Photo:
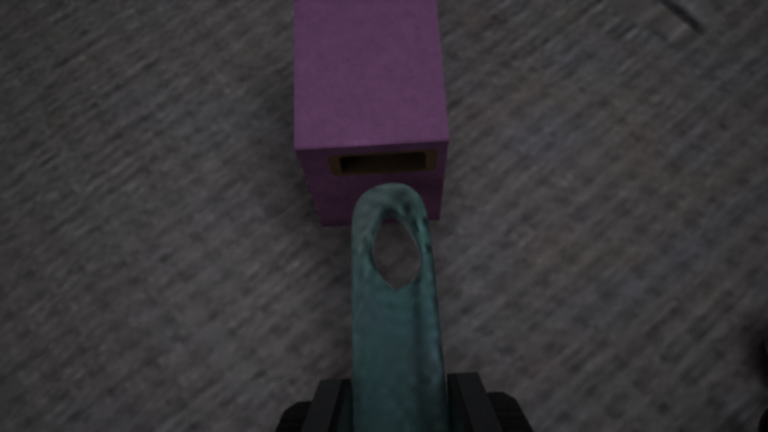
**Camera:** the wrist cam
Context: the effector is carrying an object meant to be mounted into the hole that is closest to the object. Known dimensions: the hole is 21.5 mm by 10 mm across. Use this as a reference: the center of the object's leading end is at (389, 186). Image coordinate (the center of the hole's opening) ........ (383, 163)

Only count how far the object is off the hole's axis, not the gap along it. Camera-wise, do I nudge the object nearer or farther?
nearer

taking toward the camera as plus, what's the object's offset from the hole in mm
-3 mm

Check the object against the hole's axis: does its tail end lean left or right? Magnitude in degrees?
0°

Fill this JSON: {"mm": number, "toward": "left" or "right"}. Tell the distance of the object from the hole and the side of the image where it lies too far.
{"mm": 1, "toward": "right"}

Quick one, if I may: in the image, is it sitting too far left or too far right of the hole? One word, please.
right

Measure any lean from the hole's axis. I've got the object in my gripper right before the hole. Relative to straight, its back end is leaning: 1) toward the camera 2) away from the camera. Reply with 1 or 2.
2

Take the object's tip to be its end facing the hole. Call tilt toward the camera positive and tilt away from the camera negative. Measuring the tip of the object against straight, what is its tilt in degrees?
+6°

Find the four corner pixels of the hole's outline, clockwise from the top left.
(338, 157), (426, 151), (425, 168), (342, 174)

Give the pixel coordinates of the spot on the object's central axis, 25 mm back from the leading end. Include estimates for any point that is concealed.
(395, 285)

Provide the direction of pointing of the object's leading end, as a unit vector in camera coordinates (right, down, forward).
[-0.05, -0.96, 0.26]

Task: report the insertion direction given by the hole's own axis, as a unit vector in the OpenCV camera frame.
[-0.05, -0.93, 0.36]

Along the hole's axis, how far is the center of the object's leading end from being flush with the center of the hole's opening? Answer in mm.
5 mm

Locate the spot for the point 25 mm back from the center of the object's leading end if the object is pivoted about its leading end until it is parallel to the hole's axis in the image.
(394, 283)

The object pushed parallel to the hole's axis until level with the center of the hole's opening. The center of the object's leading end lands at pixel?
(388, 167)
